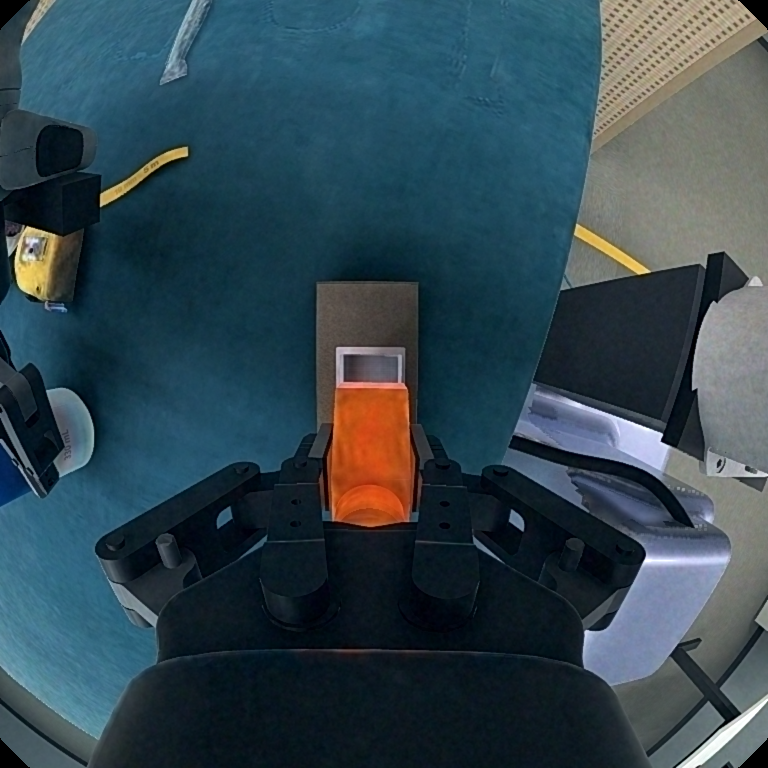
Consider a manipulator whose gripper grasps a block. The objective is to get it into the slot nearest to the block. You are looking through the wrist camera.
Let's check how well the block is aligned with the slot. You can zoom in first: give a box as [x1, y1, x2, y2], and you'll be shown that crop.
[160, 250, 480, 570]
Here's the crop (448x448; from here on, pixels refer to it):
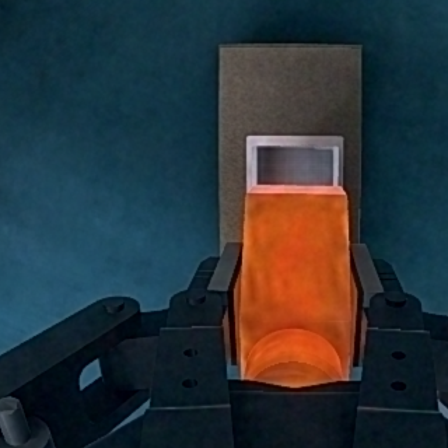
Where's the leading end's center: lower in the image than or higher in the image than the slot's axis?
Lower
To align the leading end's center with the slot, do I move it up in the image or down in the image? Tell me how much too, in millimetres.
11.8 mm up
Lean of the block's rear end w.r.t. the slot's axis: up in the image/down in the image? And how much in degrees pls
0°
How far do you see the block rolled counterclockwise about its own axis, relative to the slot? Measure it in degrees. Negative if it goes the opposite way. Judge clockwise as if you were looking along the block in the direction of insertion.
0
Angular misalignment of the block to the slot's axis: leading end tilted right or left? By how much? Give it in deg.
0°
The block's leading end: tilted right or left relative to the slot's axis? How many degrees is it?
0°
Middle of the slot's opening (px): (294, 233)
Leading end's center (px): (295, 275)
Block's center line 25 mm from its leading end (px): (295, 300)
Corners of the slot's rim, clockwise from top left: (251, 146), (338, 146), (335, 314), (254, 314)
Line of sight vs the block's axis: 17°
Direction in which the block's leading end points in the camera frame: [-0.03, -0.12, 0.99]
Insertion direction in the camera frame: [-0.03, -0.13, 0.99]
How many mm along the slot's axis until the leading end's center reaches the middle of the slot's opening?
Hard to tell from nearly end-on: about 0 to 15 mm. A look from the side would help.
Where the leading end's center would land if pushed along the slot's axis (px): (295, 264)
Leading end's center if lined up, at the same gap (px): (294, 241)
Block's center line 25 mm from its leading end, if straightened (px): (295, 300)
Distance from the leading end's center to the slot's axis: 11.8 mm
